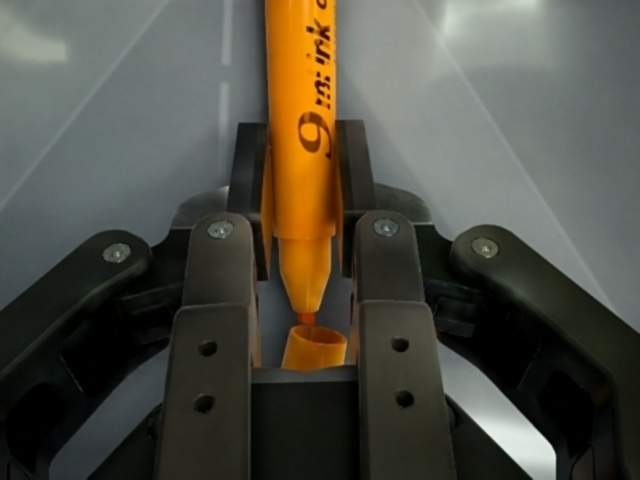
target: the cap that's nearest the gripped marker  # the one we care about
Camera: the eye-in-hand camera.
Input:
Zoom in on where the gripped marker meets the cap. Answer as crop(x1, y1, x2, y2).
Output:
crop(230, 210, 390, 370)
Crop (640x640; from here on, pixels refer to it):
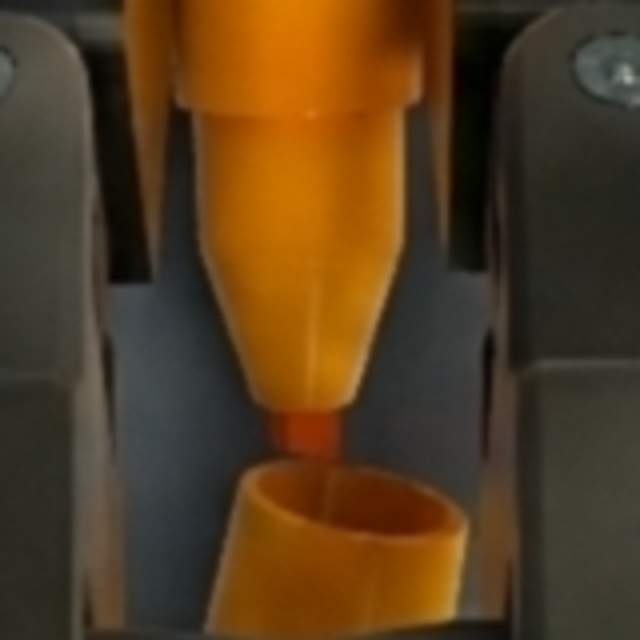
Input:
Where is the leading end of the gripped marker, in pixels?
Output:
(311,466)
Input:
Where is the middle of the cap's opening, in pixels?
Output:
(354,499)
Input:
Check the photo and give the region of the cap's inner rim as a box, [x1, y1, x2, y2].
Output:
[257, 464, 451, 536]
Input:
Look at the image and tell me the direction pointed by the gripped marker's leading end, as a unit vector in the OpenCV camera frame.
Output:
[0.01, 0.99, 0.15]
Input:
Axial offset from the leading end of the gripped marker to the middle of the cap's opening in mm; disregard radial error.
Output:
1 mm
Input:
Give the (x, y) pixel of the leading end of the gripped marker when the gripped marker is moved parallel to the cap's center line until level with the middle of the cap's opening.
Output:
(308,481)
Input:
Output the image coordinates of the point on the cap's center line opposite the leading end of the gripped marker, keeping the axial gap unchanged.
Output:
(357,484)
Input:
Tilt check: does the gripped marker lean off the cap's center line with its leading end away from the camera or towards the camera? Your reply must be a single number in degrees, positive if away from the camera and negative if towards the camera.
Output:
1
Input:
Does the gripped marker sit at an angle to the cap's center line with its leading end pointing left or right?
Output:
Right
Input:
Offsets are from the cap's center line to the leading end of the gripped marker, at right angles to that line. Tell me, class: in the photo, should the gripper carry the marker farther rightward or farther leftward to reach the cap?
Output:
It should carry it farther rightward.
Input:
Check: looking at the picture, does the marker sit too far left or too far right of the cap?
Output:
Too far left
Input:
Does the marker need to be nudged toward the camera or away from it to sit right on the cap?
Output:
Toward it
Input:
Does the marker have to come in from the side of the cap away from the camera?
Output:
Yes
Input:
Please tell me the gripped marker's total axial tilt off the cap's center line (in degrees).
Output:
11°
